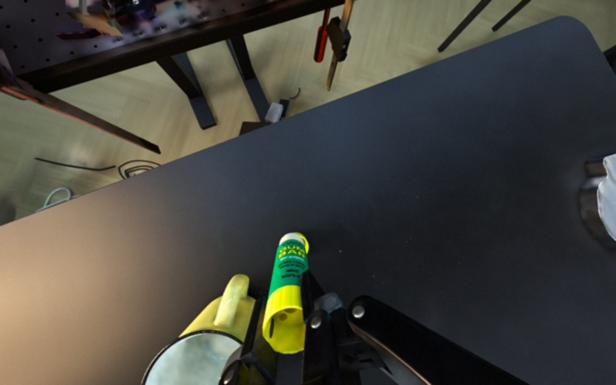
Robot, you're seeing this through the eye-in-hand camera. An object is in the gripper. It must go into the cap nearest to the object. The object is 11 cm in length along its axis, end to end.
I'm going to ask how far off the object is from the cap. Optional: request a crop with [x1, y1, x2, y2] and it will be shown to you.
[240, 190, 360, 310]
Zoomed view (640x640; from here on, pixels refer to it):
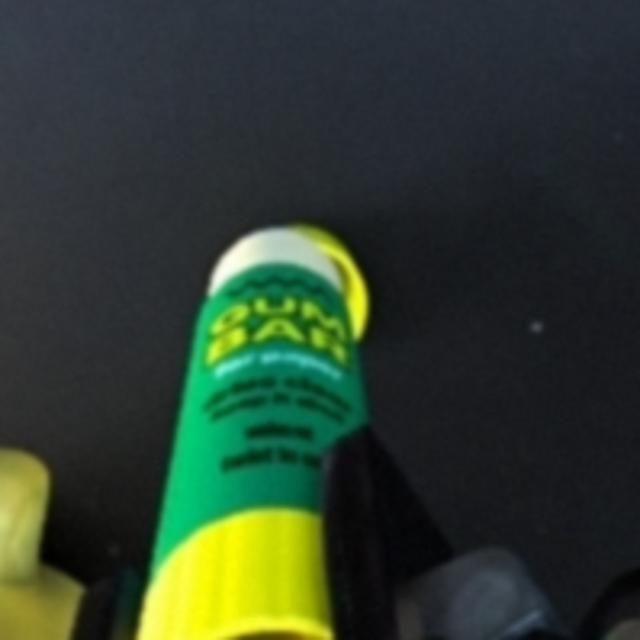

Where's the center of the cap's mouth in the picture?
[300, 307]

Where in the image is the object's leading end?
[276, 283]

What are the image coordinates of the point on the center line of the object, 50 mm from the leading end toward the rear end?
[274, 414]

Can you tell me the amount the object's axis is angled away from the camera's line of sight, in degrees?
24.2°

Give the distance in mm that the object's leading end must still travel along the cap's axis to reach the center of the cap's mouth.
Hard to tell when looking along the axis: roughly 15 to 39 mm. A look from the side would settle it.

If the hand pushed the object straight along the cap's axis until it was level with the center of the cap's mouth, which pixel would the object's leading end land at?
[276, 269]

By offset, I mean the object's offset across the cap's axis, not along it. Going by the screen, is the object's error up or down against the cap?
The error is up on the screen.

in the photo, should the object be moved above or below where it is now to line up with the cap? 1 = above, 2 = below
2

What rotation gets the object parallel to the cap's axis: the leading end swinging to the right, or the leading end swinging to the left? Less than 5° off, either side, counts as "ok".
ok

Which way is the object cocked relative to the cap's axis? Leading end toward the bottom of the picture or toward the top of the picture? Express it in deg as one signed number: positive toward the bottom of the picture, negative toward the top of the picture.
-13.9

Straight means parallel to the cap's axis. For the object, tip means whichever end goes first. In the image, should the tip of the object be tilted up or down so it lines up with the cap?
down
